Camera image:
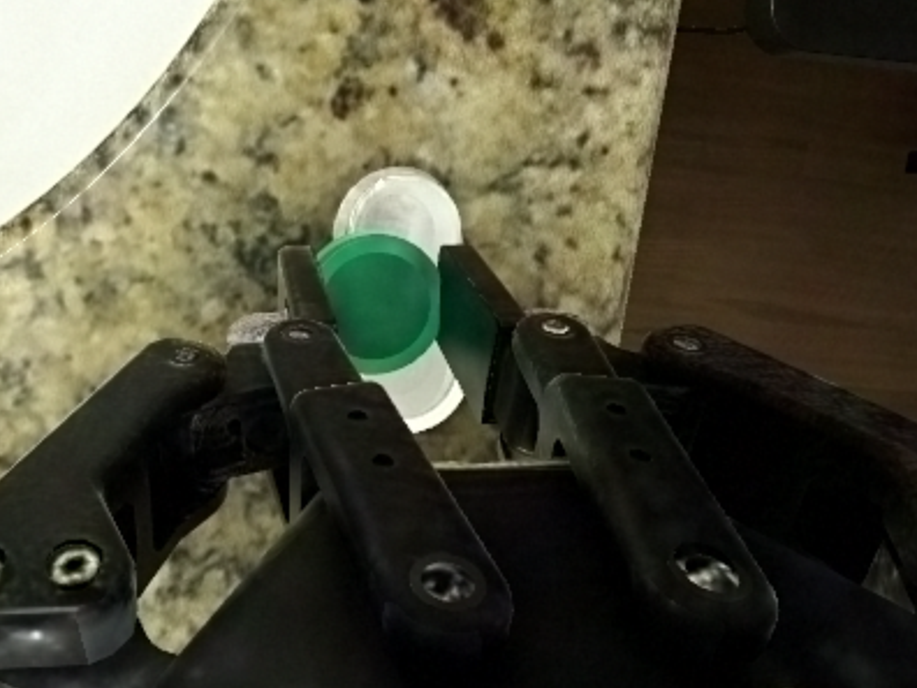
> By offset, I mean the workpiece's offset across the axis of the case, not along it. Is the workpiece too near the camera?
Yes
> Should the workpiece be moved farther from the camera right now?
Yes
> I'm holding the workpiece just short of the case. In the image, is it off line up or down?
down
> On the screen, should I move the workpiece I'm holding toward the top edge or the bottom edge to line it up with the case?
top
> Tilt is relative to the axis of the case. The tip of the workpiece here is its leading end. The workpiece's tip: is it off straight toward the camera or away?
Away, by 4.9°.
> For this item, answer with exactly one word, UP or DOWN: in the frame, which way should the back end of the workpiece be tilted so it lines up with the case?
UP
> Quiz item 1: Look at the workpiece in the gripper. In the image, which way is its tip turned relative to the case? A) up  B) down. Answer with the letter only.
A
